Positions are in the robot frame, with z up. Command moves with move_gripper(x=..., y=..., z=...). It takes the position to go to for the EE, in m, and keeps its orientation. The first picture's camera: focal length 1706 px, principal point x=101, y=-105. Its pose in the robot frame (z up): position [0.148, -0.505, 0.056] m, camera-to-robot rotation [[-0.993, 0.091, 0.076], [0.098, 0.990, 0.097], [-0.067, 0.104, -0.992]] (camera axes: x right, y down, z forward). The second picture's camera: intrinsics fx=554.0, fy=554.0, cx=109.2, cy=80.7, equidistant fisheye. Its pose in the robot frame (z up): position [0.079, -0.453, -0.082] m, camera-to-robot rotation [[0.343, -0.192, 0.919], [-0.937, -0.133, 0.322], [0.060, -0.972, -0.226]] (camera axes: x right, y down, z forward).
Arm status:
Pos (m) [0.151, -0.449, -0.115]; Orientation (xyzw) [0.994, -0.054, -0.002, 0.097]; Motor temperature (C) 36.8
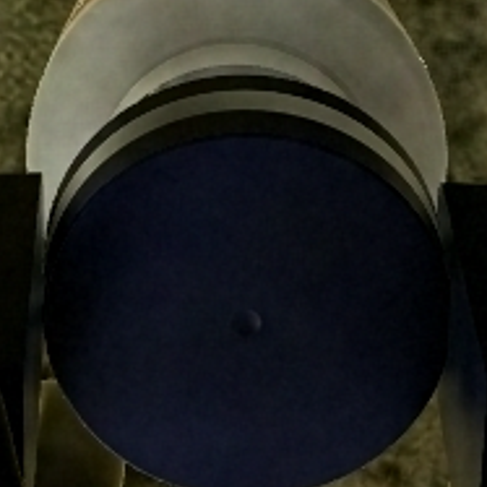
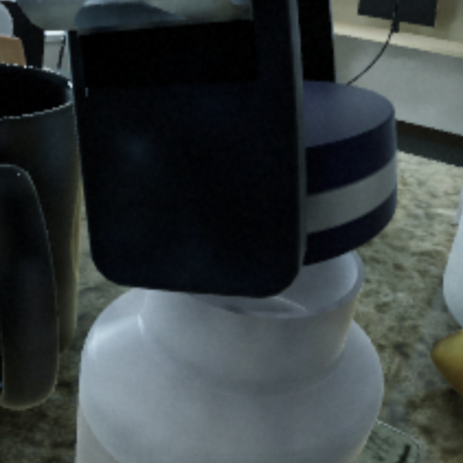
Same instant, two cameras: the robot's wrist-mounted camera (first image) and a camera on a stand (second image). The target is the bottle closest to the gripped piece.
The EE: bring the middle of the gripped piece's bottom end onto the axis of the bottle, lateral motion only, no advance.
move_gripper(x=0.151, y=-0.451, z=-0.115)
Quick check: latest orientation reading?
[0.994, -0.054, -0.002, 0.097]
